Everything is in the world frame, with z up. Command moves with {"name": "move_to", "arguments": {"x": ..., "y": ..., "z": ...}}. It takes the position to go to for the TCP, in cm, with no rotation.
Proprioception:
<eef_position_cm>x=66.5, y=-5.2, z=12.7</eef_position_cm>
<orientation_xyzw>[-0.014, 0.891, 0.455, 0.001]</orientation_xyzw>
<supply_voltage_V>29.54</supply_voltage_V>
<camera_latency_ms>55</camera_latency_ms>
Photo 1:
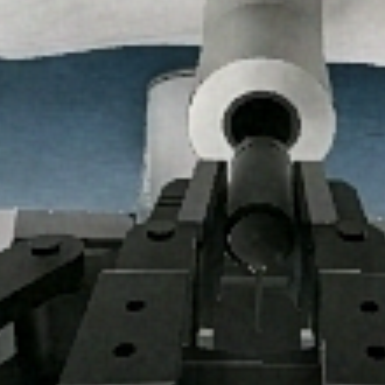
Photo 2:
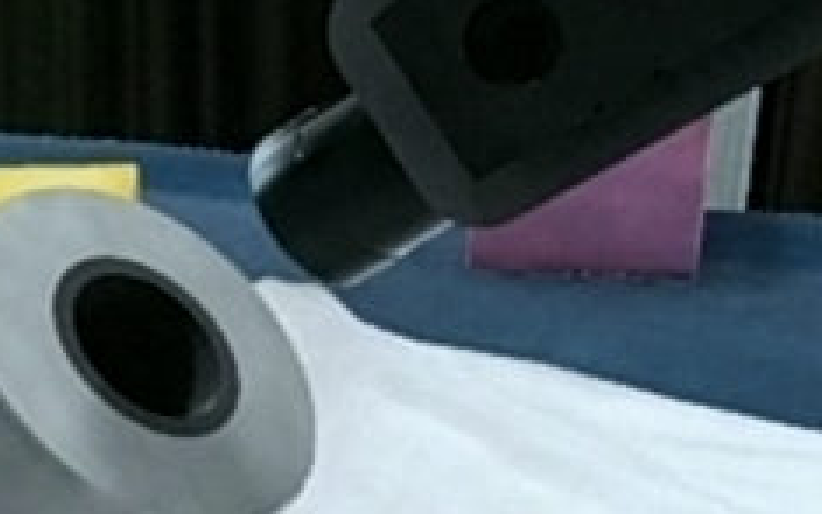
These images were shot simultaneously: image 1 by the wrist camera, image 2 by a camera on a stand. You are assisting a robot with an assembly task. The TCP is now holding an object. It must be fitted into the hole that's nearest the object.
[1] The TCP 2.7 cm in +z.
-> {"name": "move_to", "arguments": {"x": 66.5, "y": -5.2, "z": 15.4}}
